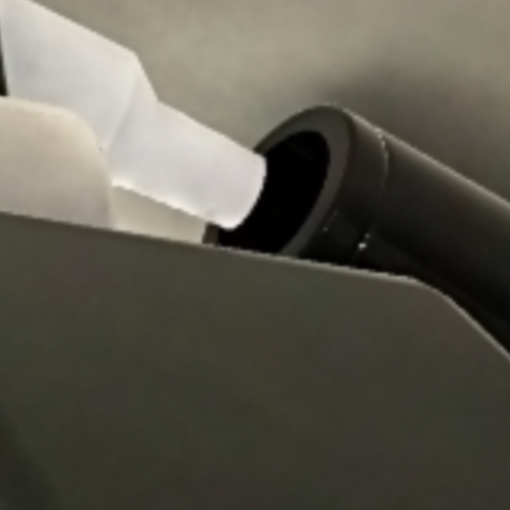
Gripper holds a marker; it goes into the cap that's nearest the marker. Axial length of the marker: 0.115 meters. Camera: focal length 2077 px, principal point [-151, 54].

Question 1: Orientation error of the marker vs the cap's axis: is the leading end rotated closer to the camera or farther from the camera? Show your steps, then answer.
Leading end at [257, 198]
10 mm back along its center line: [123, 136]
If it were straight, that would be at [138, 120]
The difference has a component of 5.4 px farther from the camera
At about 5.85 px/mm, that's 5.4 / 5.85 = 0.9 mm
Its rear end leans asin(0.9 / 10) = 5° that way, so its leading end points closer to the camera
Answer: closer
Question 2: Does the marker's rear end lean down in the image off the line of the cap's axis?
yes
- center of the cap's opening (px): [271, 202]
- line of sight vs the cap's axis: 64°
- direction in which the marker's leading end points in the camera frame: [0.90, 0.42, 0.15]
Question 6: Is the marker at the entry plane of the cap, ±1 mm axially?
yes
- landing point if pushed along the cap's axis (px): [268, 206]
